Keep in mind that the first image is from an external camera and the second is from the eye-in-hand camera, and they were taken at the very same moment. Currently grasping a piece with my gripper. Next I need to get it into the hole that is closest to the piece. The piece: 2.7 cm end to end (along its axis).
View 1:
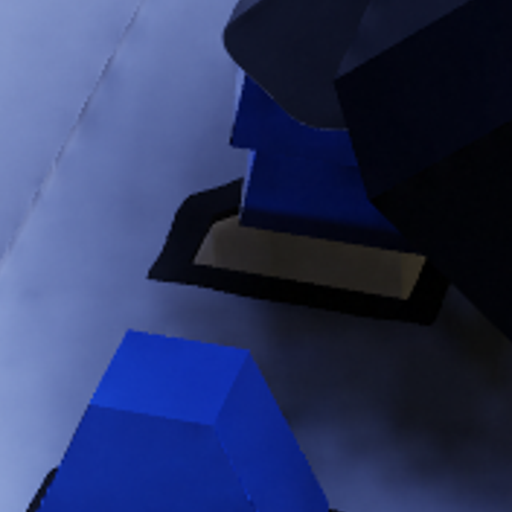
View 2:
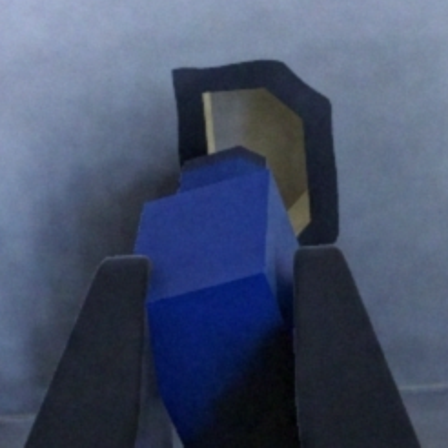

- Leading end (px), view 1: (345, 208)
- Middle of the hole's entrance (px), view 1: (317, 246)
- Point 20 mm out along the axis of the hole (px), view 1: (310, 49)
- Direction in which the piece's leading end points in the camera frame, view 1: [-0.19, 0.72, 0.67]
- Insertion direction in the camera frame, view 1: [0.00, 0.79, 0.61]
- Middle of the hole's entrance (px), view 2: (255, 178)
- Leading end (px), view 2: (248, 221)
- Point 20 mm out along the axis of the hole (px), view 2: (253, 247)
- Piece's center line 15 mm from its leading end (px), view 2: (241, 310)
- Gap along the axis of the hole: 5.2 mm
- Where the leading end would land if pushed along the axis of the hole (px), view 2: (249, 204)
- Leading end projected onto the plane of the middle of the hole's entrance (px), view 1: (346, 258)
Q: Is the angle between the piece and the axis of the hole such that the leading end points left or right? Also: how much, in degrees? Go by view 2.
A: 1° right
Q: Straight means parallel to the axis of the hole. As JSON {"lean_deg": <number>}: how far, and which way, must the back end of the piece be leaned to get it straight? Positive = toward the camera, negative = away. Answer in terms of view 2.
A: {"lean_deg": 12}
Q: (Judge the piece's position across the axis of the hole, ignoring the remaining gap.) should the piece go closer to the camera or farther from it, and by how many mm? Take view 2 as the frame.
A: closer to the camera, 2.9 mm
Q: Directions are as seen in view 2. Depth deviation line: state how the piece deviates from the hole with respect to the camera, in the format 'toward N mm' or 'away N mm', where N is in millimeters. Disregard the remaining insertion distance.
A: away 2.9 mm
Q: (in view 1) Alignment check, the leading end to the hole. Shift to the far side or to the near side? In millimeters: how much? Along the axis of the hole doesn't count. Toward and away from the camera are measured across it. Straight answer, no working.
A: 1.7 mm to the far side
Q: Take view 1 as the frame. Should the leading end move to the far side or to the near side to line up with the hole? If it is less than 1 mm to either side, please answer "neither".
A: Far side
